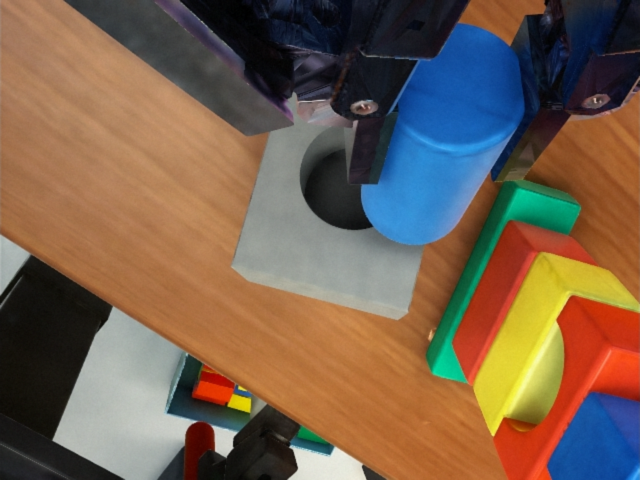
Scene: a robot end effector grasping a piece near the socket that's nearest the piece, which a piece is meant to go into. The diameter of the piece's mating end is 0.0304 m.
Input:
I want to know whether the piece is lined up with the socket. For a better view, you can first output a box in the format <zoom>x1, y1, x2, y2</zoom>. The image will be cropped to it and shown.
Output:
<zoom>170, 40, 540, 410</zoom>
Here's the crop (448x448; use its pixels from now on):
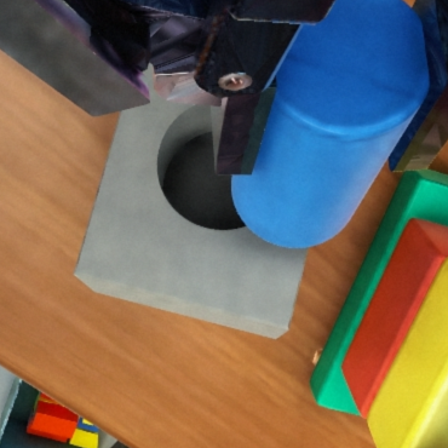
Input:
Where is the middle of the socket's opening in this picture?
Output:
(223,163)
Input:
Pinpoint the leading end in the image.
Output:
(294,188)
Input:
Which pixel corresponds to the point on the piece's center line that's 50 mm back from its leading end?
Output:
(336,85)
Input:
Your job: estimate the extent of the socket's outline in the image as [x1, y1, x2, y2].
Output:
[157, 97, 291, 230]
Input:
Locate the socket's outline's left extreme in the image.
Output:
(155,163)
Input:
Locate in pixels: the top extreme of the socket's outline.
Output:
(223,97)
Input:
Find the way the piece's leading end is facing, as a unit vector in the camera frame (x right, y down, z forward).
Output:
[-0.02, 0.30, 0.95]
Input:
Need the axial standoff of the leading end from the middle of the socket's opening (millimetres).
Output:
3.6 mm
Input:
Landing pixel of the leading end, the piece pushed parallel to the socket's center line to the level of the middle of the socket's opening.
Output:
(292,191)
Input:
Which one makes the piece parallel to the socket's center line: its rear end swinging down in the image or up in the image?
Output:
Down
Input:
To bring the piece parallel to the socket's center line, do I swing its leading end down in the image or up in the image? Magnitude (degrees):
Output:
Up, 8 degrees
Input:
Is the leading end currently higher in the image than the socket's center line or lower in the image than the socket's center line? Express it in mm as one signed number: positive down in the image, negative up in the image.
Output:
7.2
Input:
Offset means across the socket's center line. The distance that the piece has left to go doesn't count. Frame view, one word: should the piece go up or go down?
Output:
up
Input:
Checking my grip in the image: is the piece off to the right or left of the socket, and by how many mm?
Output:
Right, 16.3 mm
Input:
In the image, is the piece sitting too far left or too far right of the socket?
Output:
Right
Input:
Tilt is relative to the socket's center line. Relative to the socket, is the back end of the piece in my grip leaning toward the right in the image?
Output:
Yes
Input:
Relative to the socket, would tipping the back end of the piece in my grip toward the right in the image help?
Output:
No
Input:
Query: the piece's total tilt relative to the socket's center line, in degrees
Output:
8 degrees
